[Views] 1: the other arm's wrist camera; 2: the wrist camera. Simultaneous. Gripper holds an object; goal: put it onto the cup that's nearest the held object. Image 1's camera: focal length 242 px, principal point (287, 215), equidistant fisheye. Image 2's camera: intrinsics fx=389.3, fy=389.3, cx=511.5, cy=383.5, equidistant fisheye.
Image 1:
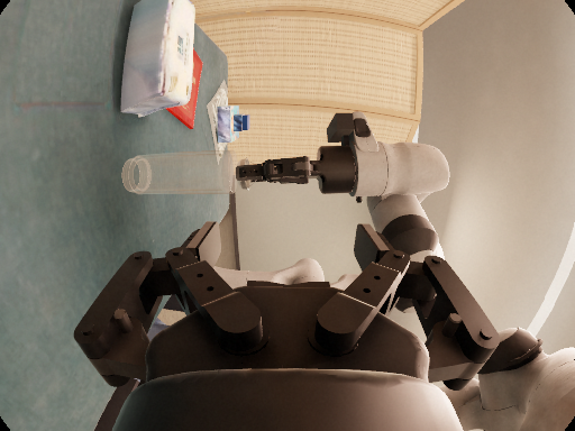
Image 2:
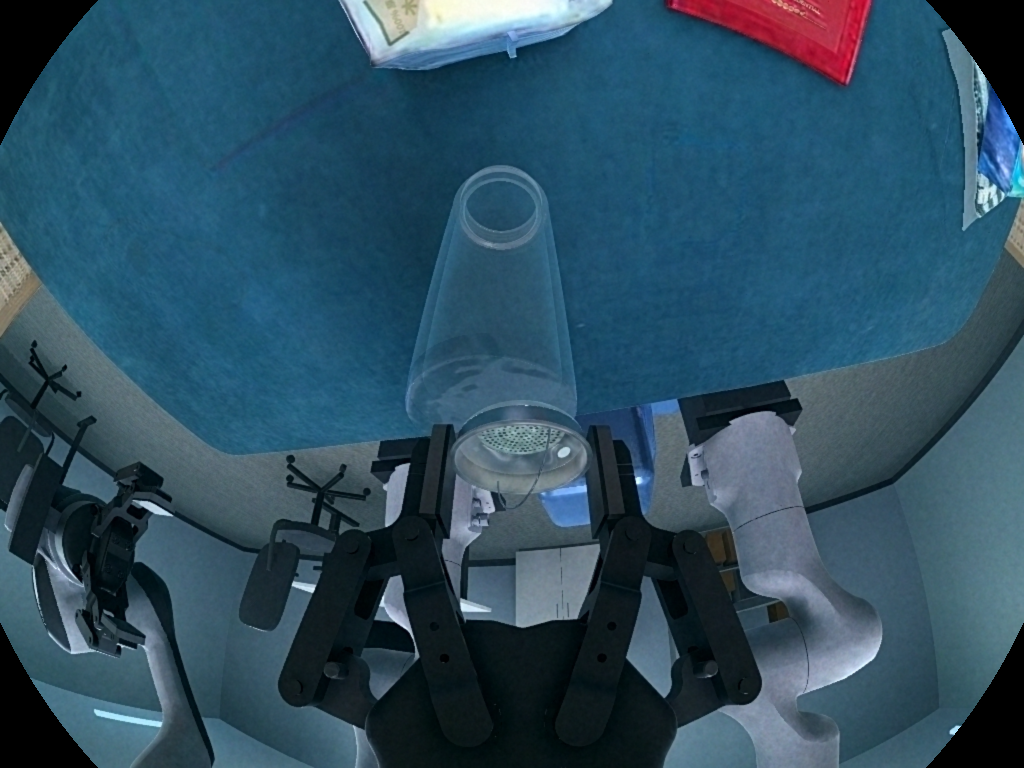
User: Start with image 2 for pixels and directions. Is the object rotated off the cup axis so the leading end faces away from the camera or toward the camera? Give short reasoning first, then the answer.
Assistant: If it were straight, the object would be seen about 58° from end-on
It's seen about 55° from end-on
Its tail end leans 58 - 55 = 3° toward the camera, so its leading end points away from the camera
Answer: Away
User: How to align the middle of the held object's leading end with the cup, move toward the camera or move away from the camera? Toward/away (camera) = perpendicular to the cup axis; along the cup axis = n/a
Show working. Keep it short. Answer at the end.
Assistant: Image 2: leading end at (520, 429), cup at (490, 414)
Image 1: leading end at (238, 174), cup at (233, 171)
Let g be the gap along the axis, d the offset away from image 2's camera, and s the offset to the right in image 2
s ≈ 11.6 mm
In image 2 it looks 5.4 mm out along the axis: 0.83 g + 0.56 d - 0.03 s = 5.4
In image 1 it looks 4.1 mm across the axis (down is positive): 0.99 d + 0.11 s = 4.1
Solving: g = 5.0 mm, d = 2.9 mm
Answer: Toward
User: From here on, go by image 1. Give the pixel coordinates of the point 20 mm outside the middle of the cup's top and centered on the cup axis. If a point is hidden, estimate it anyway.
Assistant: (246, 171)
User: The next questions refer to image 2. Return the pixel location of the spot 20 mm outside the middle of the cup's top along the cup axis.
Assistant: (488, 460)
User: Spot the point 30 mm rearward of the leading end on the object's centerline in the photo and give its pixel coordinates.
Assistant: (521, 501)
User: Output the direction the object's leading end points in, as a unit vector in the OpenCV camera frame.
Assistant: [0.00, -0.75, 0.67]
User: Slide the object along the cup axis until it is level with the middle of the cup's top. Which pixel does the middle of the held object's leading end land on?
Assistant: (520, 418)
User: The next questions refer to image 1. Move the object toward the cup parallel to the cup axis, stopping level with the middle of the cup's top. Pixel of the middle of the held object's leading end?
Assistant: (235, 174)
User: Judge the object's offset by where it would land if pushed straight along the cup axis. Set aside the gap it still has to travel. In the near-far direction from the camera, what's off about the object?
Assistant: It's too far from the camera.
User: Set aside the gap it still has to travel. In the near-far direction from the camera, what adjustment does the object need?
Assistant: Move it nearer the camera.
